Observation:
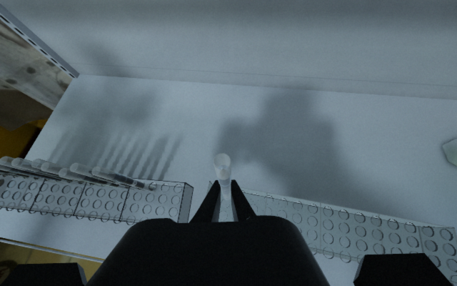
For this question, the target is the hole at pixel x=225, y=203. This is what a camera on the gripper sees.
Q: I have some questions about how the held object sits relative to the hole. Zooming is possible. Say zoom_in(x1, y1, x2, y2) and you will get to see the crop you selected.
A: zoom_in(180, 160, 280, 260)
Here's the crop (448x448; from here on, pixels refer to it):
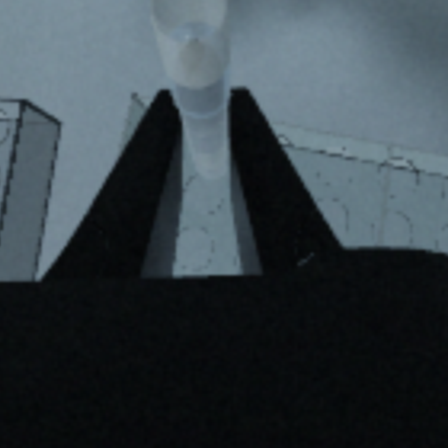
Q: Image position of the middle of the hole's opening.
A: [203, 193]
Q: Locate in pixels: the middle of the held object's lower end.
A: [212, 161]
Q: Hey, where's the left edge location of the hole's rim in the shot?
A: [184, 193]
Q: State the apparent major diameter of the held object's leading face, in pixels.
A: 37 px
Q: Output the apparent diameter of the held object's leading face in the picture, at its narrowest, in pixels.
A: 35 px
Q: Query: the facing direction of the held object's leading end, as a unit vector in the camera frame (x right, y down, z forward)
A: [0.02, 0.42, 0.91]
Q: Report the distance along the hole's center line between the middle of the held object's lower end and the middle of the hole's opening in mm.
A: Unclear from nearly end-on: roughly 13 to 40 mm. A side view would help.
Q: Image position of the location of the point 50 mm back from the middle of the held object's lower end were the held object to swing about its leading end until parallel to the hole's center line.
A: [190, 134]
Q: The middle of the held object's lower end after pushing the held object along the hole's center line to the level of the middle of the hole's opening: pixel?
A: [220, 172]
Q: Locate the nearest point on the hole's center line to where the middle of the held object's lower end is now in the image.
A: [192, 185]
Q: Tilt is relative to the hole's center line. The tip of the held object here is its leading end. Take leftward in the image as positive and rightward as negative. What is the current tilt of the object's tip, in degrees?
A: 4°
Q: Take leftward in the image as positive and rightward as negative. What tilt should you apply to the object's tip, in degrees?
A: -4°
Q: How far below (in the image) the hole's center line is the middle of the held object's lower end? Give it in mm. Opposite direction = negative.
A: -6.2
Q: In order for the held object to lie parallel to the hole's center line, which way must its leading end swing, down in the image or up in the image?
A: Up
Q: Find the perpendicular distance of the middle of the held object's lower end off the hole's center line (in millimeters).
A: 8.1 mm
